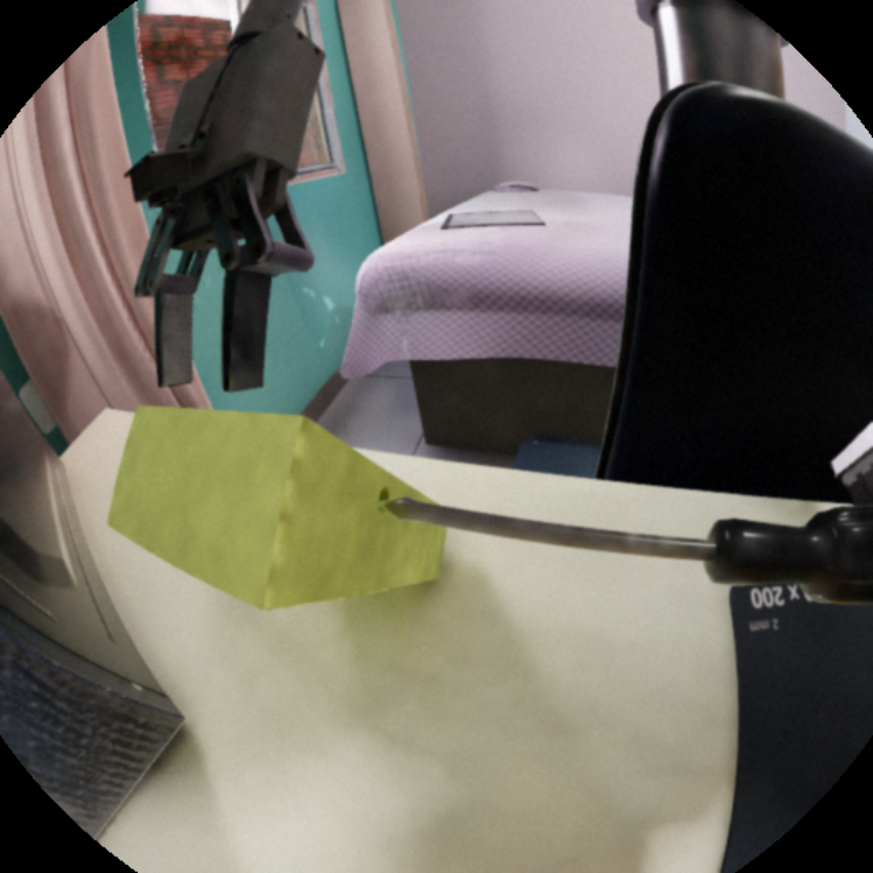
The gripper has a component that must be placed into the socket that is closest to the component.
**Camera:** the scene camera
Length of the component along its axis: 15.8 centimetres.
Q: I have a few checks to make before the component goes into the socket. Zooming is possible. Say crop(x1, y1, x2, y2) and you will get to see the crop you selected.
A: crop(260, 340, 520, 600)
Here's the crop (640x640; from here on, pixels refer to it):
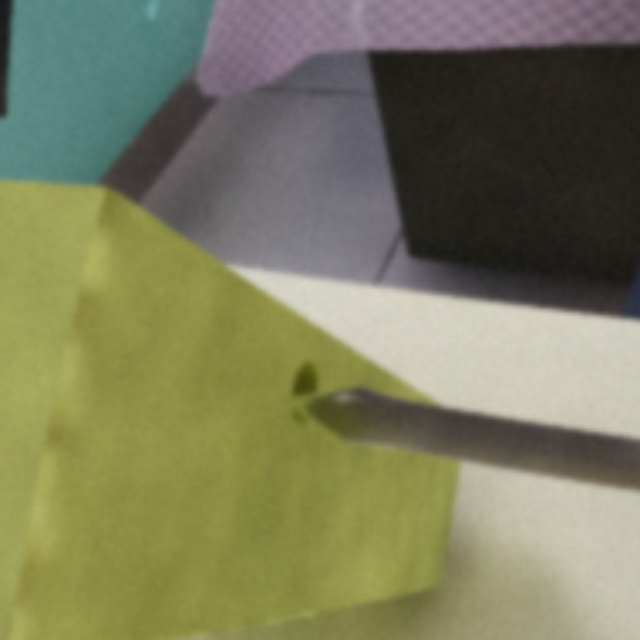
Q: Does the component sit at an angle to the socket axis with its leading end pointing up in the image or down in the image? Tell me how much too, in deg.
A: up, 2°
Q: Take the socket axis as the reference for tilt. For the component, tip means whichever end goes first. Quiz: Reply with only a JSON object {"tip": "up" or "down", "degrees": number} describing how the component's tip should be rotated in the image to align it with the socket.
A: {"tip": "down", "degrees": 2}
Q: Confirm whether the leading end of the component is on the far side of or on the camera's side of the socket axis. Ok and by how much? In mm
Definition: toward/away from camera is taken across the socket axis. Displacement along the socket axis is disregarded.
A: camera's side, 10.2 mm
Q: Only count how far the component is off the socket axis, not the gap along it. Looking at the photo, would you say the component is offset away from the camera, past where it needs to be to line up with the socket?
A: No
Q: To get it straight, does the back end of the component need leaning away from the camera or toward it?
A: Away from the camera
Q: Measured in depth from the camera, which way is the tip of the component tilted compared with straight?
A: Away from the camera
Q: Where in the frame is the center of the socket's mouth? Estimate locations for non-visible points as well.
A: [304, 393]
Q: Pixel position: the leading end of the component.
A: [277, 399]
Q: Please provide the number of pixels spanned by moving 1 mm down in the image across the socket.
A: 11.0
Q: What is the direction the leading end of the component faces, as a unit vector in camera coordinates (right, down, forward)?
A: [-0.94, -0.11, 0.34]
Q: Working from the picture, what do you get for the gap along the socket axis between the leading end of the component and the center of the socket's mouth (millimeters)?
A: 1.9 mm
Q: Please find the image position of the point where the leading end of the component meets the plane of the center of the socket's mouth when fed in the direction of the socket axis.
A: [255, 395]
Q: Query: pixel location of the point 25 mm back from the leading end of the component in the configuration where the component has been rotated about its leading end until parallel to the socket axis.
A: [596, 443]
